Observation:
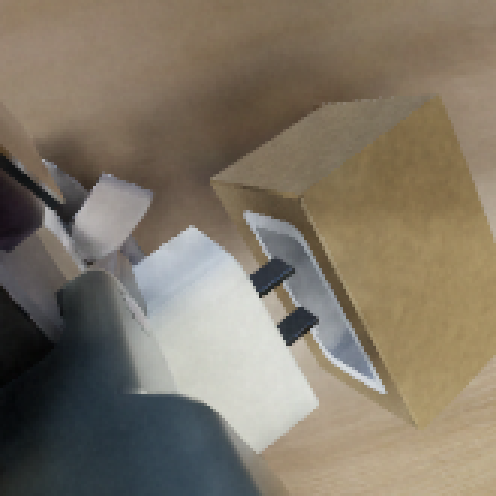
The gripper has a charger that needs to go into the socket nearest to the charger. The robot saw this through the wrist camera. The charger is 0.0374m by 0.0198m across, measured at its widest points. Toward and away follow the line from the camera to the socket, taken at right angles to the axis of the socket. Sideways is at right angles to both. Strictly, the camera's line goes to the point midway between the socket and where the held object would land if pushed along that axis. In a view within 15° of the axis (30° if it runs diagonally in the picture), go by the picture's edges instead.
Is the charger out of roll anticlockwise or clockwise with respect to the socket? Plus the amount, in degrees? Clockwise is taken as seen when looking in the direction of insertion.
clockwise, 9°
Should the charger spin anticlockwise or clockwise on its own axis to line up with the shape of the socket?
anticlockwise
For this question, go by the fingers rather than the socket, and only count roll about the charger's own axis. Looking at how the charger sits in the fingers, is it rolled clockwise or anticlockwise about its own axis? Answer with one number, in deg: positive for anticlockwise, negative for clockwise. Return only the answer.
-15
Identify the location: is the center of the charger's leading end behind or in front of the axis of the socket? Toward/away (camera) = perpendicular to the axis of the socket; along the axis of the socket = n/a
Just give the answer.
in front
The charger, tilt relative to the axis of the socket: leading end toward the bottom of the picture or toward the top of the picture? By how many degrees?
0°
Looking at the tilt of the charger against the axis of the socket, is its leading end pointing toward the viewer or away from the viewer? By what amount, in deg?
toward, 1°
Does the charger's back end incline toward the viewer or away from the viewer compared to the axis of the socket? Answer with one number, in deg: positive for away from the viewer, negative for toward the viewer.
1
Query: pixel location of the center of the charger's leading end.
[298, 289]
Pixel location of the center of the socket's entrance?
[315, 305]
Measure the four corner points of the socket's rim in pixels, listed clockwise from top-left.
[251, 224], [299, 239], [378, 384], [326, 353]
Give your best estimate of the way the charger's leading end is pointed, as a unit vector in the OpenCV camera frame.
[0.77, -0.54, 0.34]
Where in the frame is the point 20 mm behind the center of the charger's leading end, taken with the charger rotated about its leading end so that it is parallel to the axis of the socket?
[210, 357]
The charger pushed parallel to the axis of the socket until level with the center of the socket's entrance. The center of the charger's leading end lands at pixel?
[318, 272]
